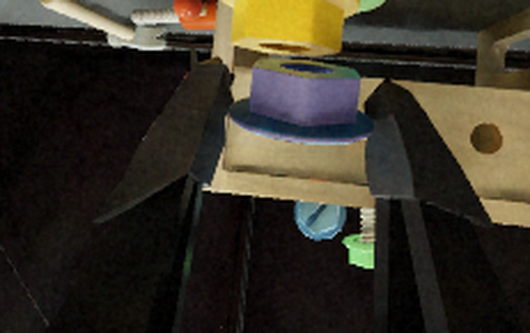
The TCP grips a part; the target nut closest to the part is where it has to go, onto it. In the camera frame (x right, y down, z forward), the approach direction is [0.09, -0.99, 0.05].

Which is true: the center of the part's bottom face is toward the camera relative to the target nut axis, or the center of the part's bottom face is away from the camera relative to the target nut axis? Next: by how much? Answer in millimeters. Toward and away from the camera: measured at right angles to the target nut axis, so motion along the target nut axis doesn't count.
Hard to tell from this view: somewhere between 6.0 mm toward and 11.0 mm away. A closer look or another angle would help.
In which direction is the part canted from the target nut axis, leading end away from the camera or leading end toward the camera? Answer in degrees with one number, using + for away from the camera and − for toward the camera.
-14
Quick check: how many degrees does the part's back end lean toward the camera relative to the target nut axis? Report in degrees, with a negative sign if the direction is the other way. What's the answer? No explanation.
-14
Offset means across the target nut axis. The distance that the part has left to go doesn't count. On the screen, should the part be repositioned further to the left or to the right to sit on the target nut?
It should be repositioned further to the left.
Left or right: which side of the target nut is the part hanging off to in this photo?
right
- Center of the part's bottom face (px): [306, 67]
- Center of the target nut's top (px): [284, 48]
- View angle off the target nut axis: 82°
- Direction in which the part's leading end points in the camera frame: [0.11, -0.97, -0.20]
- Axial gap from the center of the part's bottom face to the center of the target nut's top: 4.4 mm
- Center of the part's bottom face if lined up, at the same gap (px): [282, 66]
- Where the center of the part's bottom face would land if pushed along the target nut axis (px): [308, 48]
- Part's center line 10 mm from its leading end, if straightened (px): [303, 110]
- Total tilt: 14°
